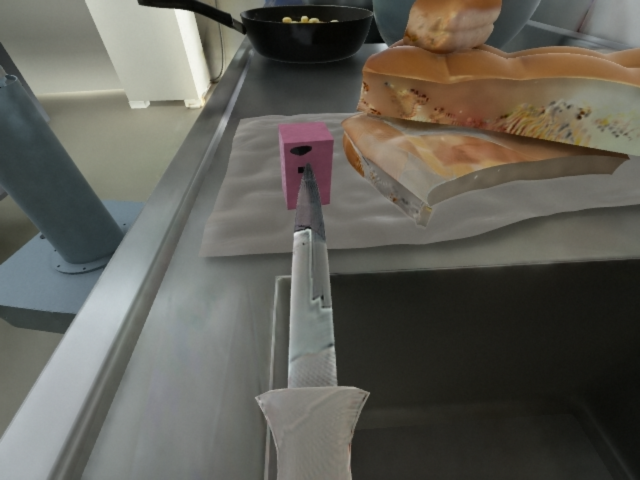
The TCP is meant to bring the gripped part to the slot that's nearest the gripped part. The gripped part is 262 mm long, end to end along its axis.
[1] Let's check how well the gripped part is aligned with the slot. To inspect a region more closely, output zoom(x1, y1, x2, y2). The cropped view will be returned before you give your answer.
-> zoom(250, 110, 350, 210)
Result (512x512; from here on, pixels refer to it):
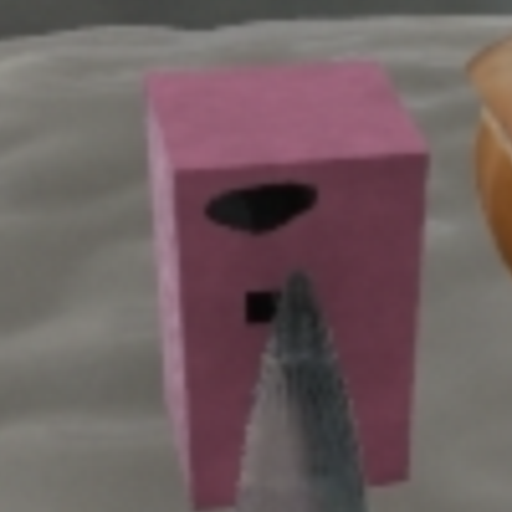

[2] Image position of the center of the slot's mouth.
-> [262, 209]

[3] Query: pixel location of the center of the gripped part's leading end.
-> [298, 274]

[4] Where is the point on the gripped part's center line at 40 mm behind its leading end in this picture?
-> [302, 484]

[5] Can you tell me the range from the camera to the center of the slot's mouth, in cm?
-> 21.9 cm

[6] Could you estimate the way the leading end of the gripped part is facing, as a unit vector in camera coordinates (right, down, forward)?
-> [-0.04, -0.78, 0.63]

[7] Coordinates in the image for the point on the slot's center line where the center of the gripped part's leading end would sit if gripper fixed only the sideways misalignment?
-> [286, 274]

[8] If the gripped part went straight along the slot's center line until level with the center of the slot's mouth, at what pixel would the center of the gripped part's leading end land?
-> [273, 209]

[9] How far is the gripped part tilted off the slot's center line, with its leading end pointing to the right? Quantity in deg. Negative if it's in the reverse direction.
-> 12.1

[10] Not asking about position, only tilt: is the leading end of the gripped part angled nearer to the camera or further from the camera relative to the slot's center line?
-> Nearer

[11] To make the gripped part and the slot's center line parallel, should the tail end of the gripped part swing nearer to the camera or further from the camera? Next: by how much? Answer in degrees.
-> Nearer, 3.3 deg

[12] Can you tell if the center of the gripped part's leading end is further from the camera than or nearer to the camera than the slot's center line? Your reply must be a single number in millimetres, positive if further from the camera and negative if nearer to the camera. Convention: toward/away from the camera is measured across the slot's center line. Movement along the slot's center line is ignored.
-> 0.6
